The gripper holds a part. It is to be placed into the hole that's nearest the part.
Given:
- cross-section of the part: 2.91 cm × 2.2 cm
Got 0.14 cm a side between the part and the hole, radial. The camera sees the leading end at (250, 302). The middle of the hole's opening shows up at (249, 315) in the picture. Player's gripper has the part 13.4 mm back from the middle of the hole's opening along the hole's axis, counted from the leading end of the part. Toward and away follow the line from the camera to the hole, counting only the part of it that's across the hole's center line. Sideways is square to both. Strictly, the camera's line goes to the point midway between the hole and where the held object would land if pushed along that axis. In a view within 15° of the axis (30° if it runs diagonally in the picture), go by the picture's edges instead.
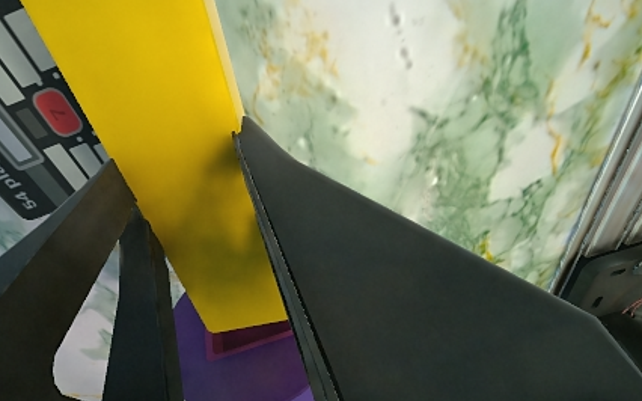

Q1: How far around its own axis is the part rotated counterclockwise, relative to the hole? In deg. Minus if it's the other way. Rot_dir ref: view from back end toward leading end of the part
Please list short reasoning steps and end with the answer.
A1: Across its leading end, its midline runs from (211, 310) to (289, 295)
Matched to the hole, that would run from (211, 313) to (289, 291)
So it's rolled about 7° clockwise
Answer: -7
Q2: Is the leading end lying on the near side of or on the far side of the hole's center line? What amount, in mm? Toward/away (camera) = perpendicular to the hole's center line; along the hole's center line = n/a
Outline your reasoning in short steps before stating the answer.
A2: Leading end at (250, 302), hole at (249, 315)
Gap along the axis ≈ 13.4 mm
Pushed straight in, it lands at (261, 323)
Its miss has a component of 12.9 px to the near side
Scale that way ≈ 2.03 px/mm
Offset = 12.9 / 2.03 = 6.4 mm
Answer: 6.4 mm to the near side
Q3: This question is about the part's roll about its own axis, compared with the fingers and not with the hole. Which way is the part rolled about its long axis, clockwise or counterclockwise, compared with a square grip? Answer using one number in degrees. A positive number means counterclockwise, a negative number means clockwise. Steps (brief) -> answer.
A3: Across its leading end, its midline runs from (211, 310) to (289, 295)
Square in the fingers, that would run from (211, 312) to (289, 292)
So it's rolled about 5° clockwise
Answer: -5
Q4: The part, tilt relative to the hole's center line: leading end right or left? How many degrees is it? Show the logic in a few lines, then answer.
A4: Leading end at (250, 302)
50 mm back along its center line: (202, 182)
If it were straight, that would be at (189, 189)
The difference has a component of 15.2 px right
At about 3.84 px/mm, that's 15.2 / 3.84 = 4.0 mm
Its back end leans asin(4.0 / 50) = 5° that way, so its leading end points left
Answer: 5° left
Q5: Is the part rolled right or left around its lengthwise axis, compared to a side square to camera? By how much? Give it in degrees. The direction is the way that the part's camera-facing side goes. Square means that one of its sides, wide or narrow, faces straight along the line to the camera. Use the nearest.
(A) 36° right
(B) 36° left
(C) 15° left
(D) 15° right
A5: C
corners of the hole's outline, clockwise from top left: (209, 304), (280, 280), (294, 328), (213, 355)
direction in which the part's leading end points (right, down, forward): [0.23, 0.73, 0.64]
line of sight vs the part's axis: 43°
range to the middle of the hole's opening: 13.8 cm
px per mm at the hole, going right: 2.6
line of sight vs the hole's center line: 40°
